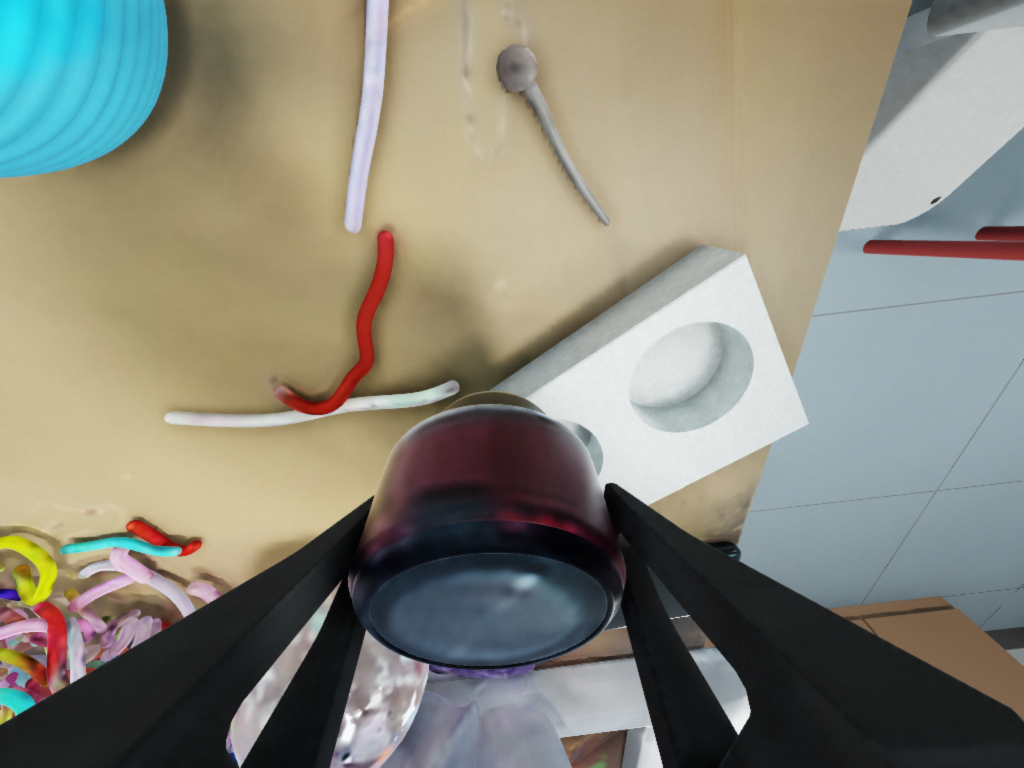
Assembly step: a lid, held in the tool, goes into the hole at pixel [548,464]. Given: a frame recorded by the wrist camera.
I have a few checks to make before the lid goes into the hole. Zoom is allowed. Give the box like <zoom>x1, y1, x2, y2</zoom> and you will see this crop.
<zoom>260, 130, 790, 660</zoom>
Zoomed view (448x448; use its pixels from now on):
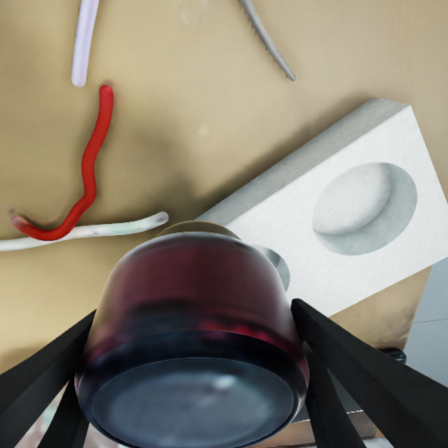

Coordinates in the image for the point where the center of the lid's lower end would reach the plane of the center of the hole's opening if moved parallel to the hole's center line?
[197, 237]

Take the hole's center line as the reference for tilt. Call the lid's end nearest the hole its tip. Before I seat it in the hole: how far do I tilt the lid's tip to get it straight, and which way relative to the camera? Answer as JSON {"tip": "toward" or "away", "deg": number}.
{"tip": "away", "deg": 4}

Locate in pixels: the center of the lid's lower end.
[197, 259]

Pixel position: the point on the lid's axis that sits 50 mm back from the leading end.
[197, 362]

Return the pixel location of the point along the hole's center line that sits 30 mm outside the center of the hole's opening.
[252, 324]

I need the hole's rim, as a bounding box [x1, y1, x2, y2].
[197, 244, 290, 316]

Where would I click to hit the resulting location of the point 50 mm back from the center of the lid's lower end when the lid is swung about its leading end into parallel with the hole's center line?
[198, 355]

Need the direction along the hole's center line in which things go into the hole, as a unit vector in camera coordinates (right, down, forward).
[-0.05, -0.47, 0.88]

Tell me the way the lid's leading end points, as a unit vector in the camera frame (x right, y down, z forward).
[-0.04, -0.54, 0.84]

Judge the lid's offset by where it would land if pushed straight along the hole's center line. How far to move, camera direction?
35.4 mm away from the camera.

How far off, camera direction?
35.4 mm too close to the camera.

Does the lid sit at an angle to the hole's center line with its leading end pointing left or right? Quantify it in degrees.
Right, 1°

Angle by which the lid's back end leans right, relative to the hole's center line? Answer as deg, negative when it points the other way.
-1

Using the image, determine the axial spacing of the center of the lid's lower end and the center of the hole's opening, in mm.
19.5 mm

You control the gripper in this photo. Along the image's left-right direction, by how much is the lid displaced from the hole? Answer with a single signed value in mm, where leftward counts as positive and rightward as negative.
+22.3 mm
